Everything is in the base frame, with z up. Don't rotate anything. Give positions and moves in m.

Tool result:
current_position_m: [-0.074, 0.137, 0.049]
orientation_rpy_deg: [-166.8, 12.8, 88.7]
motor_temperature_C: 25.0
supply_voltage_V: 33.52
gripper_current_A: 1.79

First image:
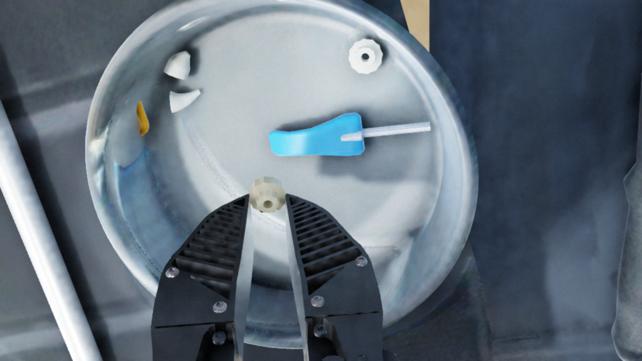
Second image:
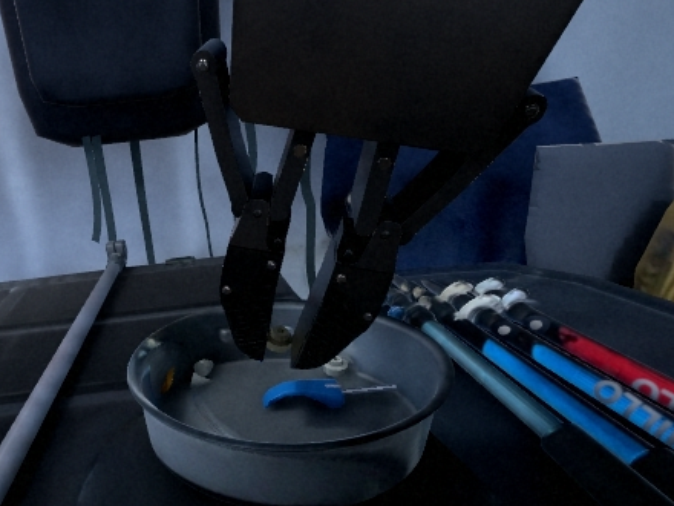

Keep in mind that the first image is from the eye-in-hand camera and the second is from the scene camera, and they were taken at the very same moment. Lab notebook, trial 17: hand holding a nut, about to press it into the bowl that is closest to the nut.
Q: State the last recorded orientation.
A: [-166.8, 12.8, 88.7]
